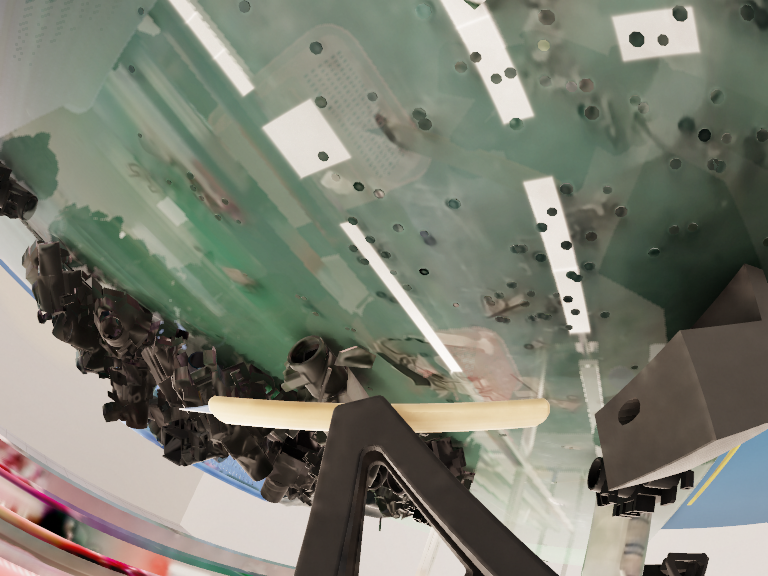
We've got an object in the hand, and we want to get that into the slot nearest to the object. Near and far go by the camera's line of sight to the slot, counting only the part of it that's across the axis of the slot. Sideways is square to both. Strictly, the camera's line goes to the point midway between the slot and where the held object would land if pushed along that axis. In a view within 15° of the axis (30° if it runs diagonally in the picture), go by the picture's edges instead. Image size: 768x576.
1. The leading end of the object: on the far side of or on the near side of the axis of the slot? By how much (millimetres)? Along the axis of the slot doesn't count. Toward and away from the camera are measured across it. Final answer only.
2 mm to the near side
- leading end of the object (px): (543, 412)
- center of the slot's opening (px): (628, 411)
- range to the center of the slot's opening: 14.1 cm
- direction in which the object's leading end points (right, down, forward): [1.00, -0.02, -0.06]
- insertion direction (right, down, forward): [1.00, -0.03, -0.05]
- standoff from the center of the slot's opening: 33 mm
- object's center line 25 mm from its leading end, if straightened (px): (464, 418)
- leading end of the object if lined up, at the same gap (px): (541, 423)
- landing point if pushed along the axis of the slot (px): (631, 400)
